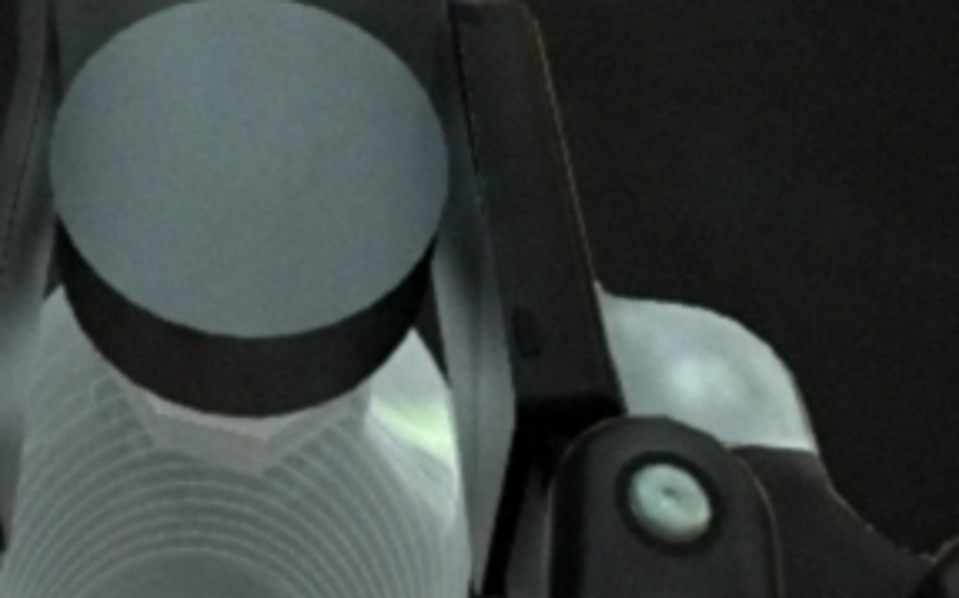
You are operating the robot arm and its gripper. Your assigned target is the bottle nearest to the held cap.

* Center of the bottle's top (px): (238, 300)
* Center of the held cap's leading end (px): (243, 237)
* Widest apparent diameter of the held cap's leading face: 374 px
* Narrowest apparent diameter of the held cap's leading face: 331 px
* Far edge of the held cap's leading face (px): (260, 85)
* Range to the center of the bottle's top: 15.9 cm
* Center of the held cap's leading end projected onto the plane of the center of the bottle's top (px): (232, 341)
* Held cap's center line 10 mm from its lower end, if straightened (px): (249, 179)
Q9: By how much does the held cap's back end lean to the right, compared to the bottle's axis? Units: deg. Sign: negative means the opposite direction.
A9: -1.6
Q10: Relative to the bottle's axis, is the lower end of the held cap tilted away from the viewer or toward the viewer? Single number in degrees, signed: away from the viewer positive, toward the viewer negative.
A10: -6.2
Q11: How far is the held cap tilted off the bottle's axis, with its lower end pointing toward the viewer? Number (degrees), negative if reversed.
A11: 6.2
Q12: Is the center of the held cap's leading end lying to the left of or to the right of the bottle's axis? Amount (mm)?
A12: Left, 0.2 mm
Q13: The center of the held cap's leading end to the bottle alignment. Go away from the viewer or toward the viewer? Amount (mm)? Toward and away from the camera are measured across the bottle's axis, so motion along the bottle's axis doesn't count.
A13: Away, 3.8 mm
